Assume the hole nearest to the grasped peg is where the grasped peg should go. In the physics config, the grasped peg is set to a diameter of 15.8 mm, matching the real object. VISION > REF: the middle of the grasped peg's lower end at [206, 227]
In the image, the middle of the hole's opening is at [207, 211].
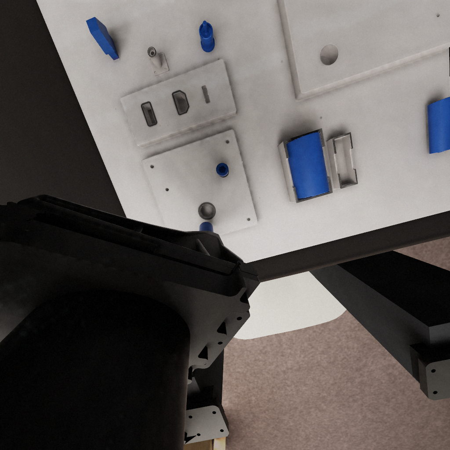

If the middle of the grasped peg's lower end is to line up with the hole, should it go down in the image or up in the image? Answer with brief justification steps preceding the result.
Leading end at [206, 227], hole at [207, 211]
Gap along the axis ≈ 10.3 mm
Pushed straight in, it lands at [207, 225]
Its miss has a component of 14.8 px down in the image
Scale that way ≈ 0.82 px/mm
Offset = 14.8 / 0.82 = 18.0 mm
Answer: up
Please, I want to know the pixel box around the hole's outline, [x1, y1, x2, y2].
[199, 203, 214, 218]
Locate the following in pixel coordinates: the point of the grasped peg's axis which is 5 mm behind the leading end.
[206, 229]
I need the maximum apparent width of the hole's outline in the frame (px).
14 px
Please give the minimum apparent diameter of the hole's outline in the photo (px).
14 px
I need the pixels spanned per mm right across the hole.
0.8
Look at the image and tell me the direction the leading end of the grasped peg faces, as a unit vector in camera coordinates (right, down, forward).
[-0.12, -0.44, 0.89]
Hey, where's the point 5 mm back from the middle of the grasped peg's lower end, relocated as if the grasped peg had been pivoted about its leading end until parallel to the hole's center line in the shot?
[205, 228]
